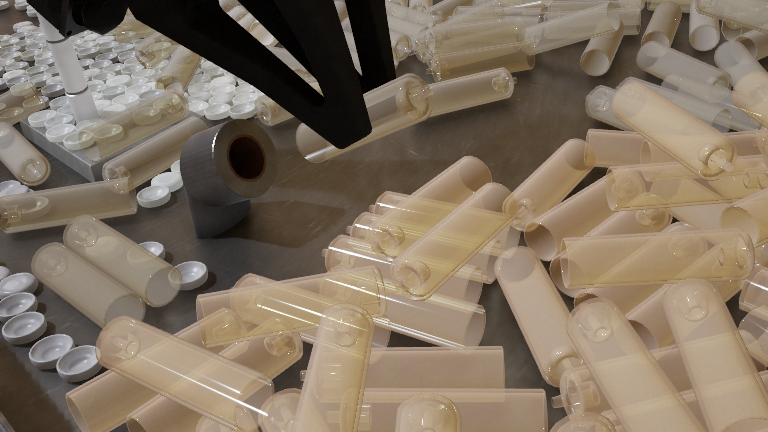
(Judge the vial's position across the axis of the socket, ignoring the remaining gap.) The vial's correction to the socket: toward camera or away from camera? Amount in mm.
Toward camera, 7.3 mm.

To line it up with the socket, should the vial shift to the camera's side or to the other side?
the camera's side

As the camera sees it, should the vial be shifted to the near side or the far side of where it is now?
the near side

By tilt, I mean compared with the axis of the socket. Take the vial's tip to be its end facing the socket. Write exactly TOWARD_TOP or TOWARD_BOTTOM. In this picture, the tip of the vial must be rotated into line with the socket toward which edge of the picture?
TOWARD_TOP
